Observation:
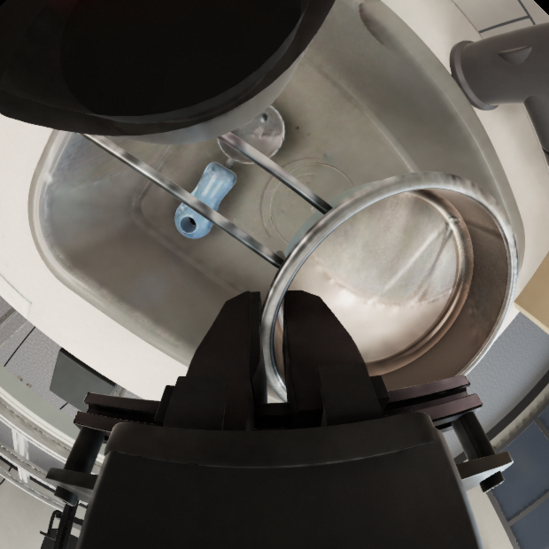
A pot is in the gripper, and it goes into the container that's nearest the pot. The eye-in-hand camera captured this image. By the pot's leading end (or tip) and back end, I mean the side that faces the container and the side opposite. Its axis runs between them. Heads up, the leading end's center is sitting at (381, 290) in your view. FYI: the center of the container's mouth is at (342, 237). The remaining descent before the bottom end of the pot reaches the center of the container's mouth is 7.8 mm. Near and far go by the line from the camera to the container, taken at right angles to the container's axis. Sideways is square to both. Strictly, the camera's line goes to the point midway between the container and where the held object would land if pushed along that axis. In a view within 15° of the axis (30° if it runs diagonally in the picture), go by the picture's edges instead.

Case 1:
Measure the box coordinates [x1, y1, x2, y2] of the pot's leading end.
[276, 184, 461, 366]
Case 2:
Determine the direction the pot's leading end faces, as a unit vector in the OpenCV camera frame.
[-0.05, -0.46, 0.89]
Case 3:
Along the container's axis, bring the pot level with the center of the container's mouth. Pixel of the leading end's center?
(373, 282)
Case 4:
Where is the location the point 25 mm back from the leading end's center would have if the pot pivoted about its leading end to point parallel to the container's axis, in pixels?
(412, 324)
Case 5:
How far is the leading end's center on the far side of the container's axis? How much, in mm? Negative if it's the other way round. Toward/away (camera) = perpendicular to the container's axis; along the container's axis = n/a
+25.4
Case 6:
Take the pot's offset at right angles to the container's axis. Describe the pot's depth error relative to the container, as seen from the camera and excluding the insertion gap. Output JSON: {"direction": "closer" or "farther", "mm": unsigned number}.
{"direction": "farther", "mm": 25.4}
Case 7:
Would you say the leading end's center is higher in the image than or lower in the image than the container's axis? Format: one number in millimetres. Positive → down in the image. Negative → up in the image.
+4.7
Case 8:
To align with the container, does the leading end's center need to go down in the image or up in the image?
Up
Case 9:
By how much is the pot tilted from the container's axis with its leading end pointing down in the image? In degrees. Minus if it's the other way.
-3
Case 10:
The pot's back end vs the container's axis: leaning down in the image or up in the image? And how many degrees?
Down, 3°
